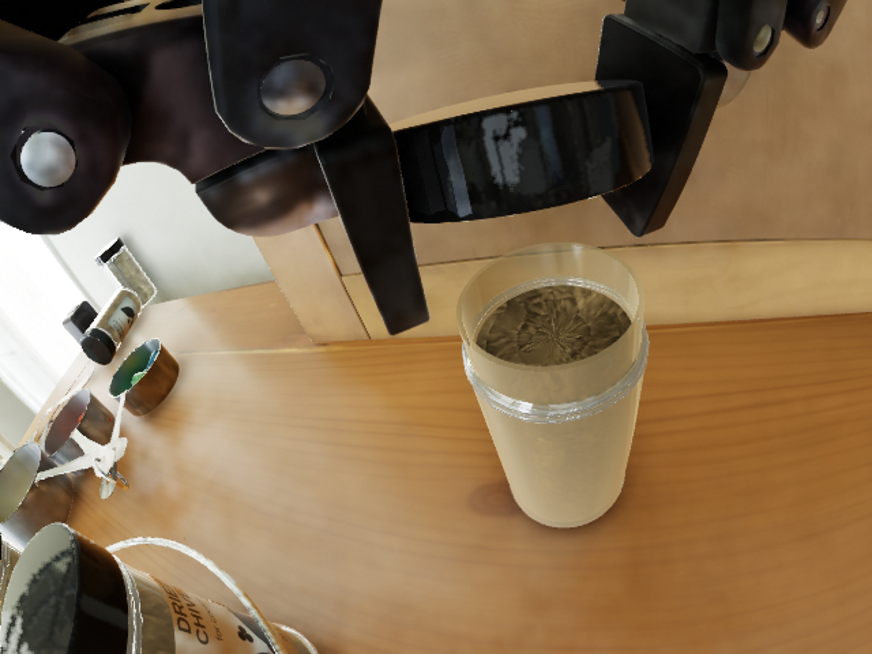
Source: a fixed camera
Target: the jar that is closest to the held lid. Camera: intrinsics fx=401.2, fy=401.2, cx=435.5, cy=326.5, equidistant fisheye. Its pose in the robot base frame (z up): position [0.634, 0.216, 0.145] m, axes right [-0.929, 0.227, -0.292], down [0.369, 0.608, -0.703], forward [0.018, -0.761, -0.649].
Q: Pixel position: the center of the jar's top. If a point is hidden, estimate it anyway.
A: [548, 295]
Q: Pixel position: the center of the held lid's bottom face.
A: [514, 171]
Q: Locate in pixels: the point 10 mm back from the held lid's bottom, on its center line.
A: [500, 112]
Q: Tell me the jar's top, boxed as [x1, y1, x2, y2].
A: [456, 241, 645, 371]
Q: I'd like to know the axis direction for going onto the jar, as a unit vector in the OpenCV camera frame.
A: [0.29, 0.70, 0.65]
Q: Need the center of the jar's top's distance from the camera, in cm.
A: 8.5 cm
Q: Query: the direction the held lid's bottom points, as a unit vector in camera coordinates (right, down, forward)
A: [0.27, 0.81, 0.52]
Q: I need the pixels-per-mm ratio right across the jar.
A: 4.7
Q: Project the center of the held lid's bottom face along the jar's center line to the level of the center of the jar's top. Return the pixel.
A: [539, 303]
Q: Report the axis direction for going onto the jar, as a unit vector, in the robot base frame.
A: [0.00, 0.00, -1.00]
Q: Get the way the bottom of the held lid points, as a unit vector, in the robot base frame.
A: [0.06, 0.15, -0.99]
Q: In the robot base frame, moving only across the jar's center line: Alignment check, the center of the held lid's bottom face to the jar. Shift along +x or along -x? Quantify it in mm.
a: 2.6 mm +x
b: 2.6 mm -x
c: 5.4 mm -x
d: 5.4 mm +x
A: b
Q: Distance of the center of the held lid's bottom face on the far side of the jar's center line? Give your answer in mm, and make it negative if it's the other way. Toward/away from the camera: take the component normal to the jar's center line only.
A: -2.1
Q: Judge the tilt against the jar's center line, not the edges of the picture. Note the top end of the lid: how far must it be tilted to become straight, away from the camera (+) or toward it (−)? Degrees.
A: -10°
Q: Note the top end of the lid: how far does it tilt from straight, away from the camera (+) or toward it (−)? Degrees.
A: 10°
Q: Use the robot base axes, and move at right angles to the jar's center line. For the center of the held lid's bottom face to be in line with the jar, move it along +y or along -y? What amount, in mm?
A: -y, 1.2 mm
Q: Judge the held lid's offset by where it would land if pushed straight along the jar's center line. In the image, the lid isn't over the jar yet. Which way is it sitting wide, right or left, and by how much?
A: Left, 2.1 mm
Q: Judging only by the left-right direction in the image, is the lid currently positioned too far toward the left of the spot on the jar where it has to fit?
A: Yes
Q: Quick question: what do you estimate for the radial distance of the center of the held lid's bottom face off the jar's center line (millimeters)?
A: 2.9 mm
